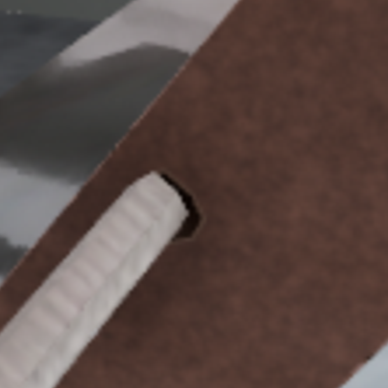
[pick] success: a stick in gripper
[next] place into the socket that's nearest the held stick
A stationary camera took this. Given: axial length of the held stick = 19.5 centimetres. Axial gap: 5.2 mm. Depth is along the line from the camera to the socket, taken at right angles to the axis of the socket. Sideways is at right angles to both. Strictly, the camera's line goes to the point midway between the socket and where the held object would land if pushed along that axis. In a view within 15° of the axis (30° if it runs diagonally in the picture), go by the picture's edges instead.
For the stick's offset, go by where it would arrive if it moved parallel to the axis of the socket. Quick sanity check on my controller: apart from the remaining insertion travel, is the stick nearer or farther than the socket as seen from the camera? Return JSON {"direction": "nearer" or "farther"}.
{"direction": "nearer"}
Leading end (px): x=153, y=208
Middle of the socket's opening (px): x=163, y=213
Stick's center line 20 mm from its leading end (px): x=79, y=296
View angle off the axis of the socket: 31°
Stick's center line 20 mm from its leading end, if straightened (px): x=79, y=296
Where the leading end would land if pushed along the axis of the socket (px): x=170, y=187
